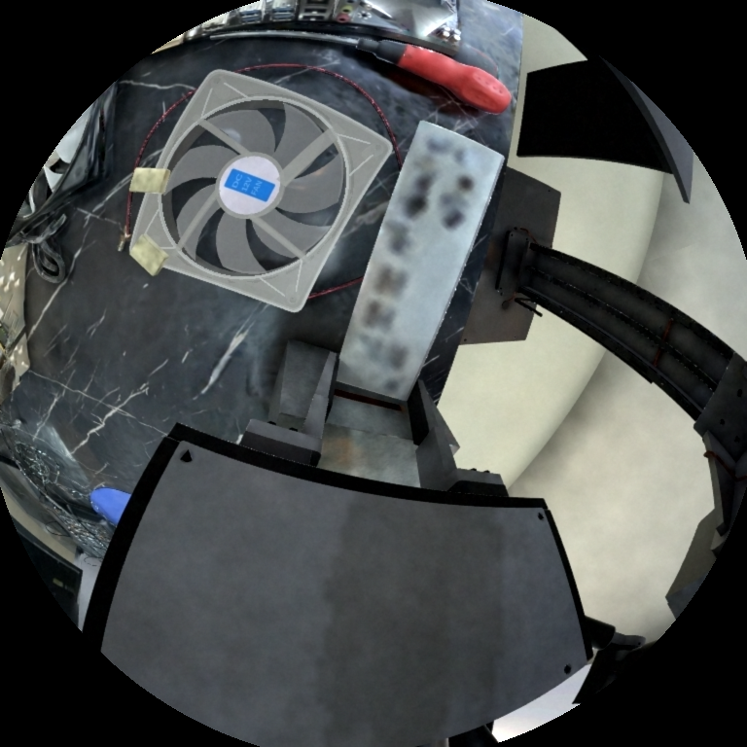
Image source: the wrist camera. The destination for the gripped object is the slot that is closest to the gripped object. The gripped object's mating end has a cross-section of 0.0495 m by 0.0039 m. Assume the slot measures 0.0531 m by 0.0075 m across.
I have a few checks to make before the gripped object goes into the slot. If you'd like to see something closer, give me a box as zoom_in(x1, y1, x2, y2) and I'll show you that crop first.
zoom_in(210, 100, 630, 520)
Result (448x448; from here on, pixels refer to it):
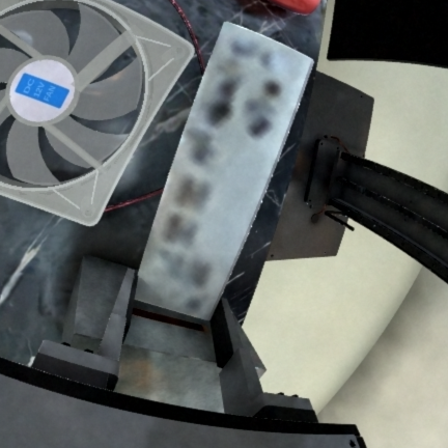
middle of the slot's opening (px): (166, 319)
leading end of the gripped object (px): (171, 309)
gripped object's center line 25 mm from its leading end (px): (185, 272)
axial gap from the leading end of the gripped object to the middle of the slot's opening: 6.7 mm
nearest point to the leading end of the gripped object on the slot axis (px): (170, 310)
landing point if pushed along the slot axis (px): (166, 318)
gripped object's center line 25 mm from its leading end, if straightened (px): (189, 274)
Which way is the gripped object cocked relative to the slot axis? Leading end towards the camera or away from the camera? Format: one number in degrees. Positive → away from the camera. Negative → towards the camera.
0
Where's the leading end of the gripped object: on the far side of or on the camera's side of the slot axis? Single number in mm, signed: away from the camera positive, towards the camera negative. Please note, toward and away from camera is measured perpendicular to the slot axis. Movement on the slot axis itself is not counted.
1.6
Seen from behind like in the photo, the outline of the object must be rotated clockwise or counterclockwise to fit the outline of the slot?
counterclockwise
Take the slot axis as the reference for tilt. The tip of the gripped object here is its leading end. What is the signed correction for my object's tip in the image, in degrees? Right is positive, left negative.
-7°
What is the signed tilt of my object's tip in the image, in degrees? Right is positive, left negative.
7°
